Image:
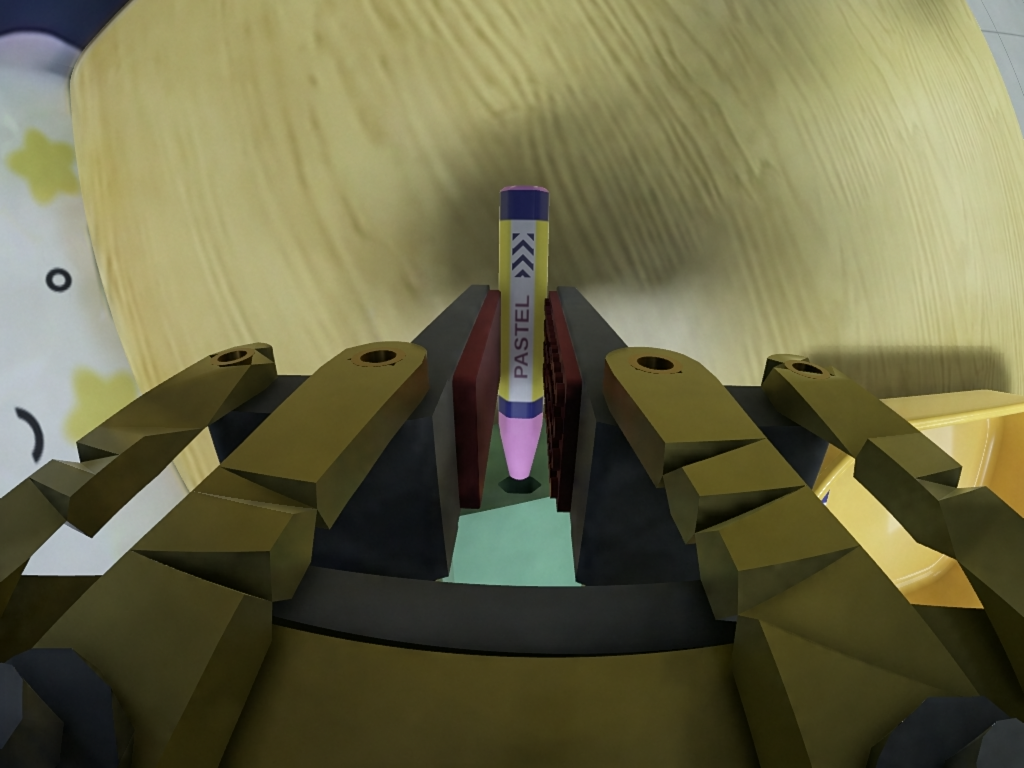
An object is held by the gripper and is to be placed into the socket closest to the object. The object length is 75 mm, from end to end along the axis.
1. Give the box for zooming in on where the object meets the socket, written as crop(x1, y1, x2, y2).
crop(390, 310, 640, 560)
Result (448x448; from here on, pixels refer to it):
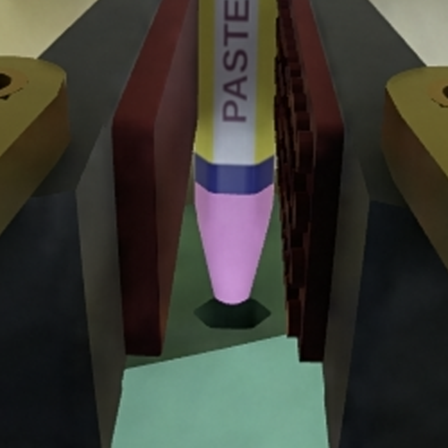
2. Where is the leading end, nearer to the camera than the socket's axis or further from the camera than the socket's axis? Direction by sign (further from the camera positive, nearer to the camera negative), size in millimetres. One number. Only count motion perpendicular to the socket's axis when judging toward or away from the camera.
-3.1
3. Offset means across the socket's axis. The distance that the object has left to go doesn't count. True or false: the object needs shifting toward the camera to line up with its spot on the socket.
False
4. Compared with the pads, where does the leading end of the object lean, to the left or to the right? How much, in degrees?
Left, 0.1°
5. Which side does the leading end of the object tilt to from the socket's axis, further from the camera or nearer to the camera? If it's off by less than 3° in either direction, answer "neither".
Further
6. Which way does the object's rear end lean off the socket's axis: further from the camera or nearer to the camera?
Nearer
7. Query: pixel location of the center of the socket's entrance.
(232, 312)
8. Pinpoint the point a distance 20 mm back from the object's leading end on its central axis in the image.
(234, 177)
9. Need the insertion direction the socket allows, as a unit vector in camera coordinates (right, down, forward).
[0.00, 0.97, 0.24]
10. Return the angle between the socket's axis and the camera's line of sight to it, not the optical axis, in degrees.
63.2°
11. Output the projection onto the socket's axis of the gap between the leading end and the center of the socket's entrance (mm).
4.1 mm
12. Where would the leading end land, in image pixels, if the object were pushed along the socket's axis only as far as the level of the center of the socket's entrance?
(231, 321)
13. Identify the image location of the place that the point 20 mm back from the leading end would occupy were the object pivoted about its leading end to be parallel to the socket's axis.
(232, 173)
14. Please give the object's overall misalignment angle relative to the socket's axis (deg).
4.4°
